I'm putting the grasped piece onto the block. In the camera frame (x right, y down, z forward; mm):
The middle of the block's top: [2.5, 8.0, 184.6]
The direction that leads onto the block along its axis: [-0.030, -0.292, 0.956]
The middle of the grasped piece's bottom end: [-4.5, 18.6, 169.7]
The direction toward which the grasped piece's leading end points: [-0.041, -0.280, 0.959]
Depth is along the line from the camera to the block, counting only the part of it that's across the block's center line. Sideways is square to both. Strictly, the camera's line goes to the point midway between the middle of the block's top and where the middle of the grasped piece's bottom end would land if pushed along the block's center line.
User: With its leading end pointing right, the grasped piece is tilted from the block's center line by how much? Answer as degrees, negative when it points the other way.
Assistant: -1
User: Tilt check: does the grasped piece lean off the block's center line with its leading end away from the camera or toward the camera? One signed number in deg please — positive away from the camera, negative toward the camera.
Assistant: 1
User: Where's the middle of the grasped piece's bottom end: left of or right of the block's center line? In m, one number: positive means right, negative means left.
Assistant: -0.008
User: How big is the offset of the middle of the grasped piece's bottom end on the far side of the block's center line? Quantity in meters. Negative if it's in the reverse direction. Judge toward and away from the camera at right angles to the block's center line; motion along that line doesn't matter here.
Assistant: 0.005
